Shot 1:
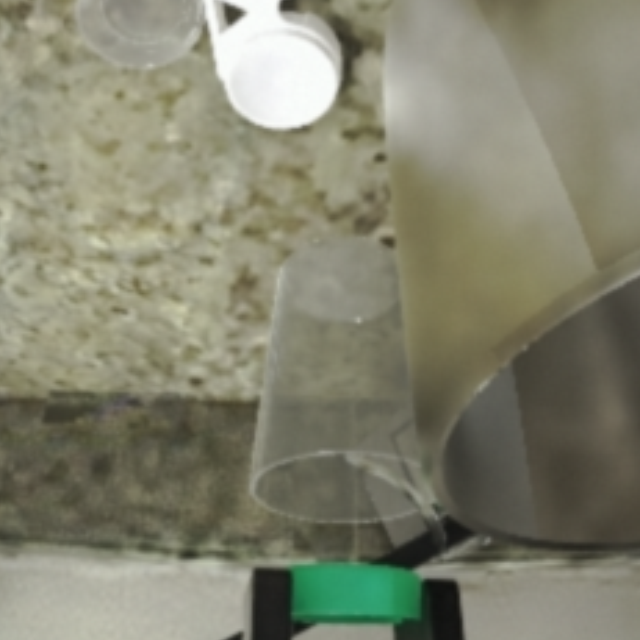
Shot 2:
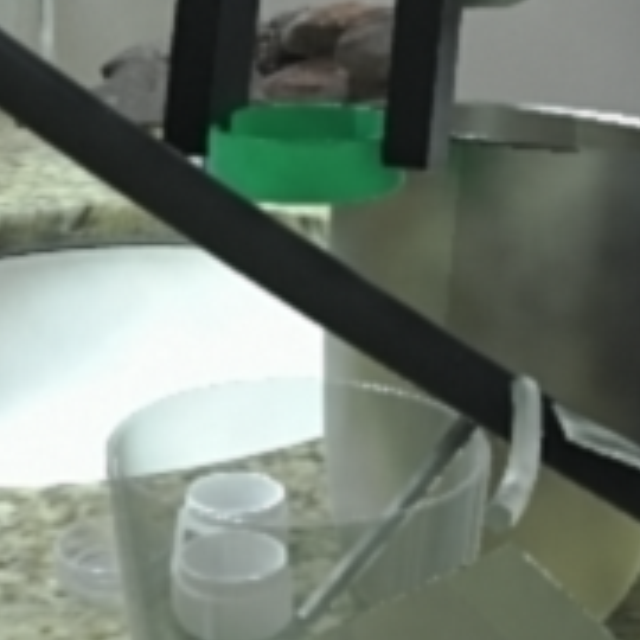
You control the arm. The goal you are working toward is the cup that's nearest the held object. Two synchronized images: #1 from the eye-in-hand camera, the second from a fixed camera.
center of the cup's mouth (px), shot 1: (346,493)
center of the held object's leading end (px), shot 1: (347,574)
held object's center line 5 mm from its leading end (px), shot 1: (347,598)
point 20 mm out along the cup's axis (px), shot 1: (346,564)
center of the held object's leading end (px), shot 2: (306,181)
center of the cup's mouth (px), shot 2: (298,439)
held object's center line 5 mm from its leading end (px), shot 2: (307,149)
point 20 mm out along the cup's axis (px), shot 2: (302,296)
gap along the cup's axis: 30 mm
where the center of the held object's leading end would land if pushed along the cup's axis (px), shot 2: (298,367)
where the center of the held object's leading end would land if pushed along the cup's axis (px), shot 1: (347,442)
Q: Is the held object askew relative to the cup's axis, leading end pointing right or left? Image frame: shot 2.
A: right
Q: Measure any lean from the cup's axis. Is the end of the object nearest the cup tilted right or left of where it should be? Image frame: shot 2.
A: right
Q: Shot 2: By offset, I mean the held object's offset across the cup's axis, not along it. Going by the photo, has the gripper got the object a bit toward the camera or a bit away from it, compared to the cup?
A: A bit away from the camera, 31 mm.
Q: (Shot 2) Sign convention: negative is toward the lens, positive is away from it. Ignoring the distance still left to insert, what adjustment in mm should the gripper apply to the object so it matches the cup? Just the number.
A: -31
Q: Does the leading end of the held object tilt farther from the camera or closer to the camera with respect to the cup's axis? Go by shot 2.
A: farther
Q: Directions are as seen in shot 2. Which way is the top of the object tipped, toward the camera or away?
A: toward
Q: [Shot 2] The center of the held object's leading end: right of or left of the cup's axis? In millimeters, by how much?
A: 0 mm
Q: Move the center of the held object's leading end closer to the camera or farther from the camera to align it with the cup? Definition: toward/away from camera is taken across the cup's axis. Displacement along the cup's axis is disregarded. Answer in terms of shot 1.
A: farther
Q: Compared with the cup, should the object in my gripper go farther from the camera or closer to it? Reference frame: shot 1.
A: It should go farther from the camera.
